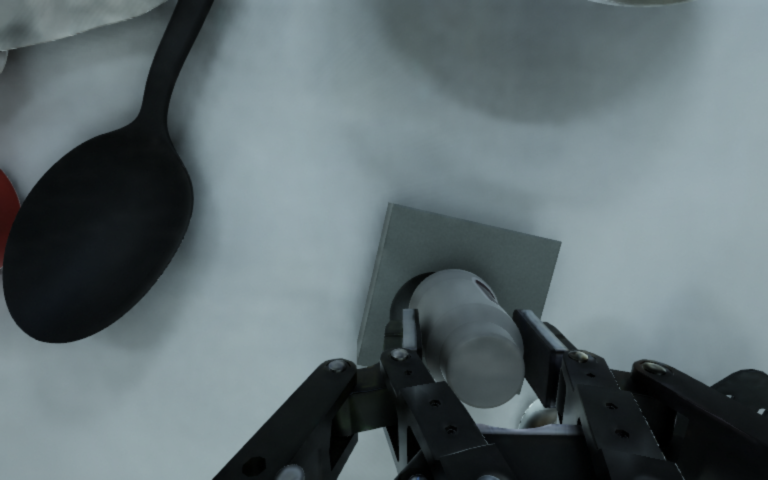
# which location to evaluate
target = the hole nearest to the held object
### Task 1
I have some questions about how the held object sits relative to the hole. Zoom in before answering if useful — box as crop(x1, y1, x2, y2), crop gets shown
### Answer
crop(330, 240, 540, 450)
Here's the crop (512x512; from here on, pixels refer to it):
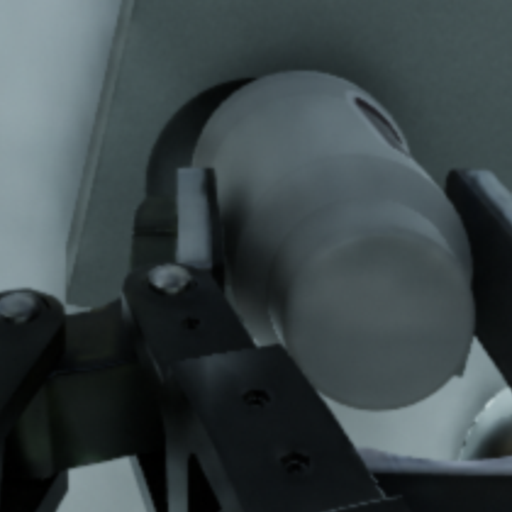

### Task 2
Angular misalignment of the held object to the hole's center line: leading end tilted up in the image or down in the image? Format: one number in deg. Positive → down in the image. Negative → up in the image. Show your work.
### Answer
Leading end at [297, 175]
50 mm back along its center line: [343, 263]
If it were straight, that would be at [375, 272]
The difference has a component of 8.6 px up in the image
At about 6.04 px/mm, that's 8.6 / 6.04 = 1.4 mm
Its rear end leans asin(1.4 / 50) = 2° that way, so its leading end points down in the image
=> 2

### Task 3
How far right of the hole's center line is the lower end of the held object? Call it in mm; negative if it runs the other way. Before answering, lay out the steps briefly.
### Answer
Leading end at [297, 175], hole at [252, 184]
Gap along the axis ≈ 5.3 mm
Pushed straight in, it lands at [291, 168]
Its miss has a component of 38.8 px right
Scale that way ≈ 4.51 px/mm
Offset = 38.8 / 4.51 = 8.6 mm
=> 8.6

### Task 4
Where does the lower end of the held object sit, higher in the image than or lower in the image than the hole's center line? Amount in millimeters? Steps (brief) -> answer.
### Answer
Leading end at [297, 175], hole at [252, 184]
Gap along the axis ≈ 5.3 mm
Pushed straight in, it lands at [291, 168]
Its miss has a component of 15.0 px up in the image
Scale that way ≈ 4.43 px/mm
Offset = 15.0 / 4.43 = 3.4 mm
=> Higher, 3.4 mm

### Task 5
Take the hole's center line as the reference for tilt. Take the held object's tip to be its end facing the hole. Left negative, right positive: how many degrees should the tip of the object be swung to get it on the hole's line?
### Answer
-6°
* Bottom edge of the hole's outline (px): [250, 287]
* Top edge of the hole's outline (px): [254, 77]
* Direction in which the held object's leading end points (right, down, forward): [0.03, -0.09, 1.00]
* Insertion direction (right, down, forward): [-0.07, -0.12, 0.99]
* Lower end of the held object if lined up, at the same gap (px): [257, 191]
